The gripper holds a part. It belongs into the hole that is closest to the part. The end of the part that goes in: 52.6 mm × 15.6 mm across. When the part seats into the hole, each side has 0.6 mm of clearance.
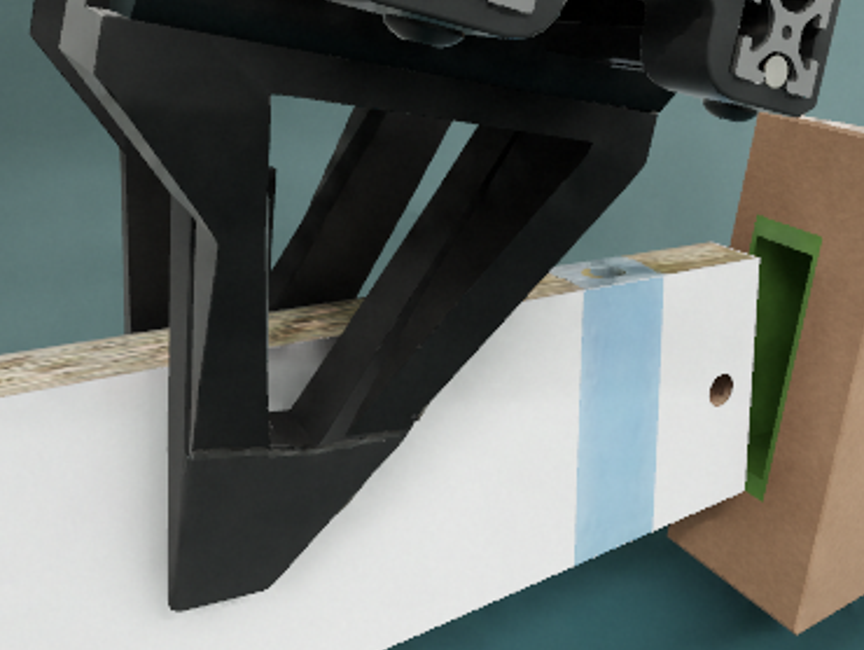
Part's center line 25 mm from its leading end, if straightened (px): (645, 379)

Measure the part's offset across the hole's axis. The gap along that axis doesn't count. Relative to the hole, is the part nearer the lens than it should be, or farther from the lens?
Nearer

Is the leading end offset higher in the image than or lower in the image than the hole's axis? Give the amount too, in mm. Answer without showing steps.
0.8 mm lower
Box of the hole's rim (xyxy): [710, 235, 813, 480]
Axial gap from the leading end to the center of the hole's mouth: 13.2 mm

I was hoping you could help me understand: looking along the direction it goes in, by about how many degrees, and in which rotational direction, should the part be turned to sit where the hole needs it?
4° clockwise

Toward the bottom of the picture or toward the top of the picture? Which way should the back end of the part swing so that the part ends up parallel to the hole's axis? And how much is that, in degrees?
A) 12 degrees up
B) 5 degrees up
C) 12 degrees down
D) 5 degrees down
B

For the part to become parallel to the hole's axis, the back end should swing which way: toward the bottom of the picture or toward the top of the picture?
Up

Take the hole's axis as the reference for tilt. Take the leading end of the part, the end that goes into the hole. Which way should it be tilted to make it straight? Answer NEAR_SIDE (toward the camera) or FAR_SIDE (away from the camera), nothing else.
FAR_SIDE

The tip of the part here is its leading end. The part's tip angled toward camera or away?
toward
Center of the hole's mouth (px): (759, 355)
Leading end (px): (728, 364)
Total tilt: 10 degrees
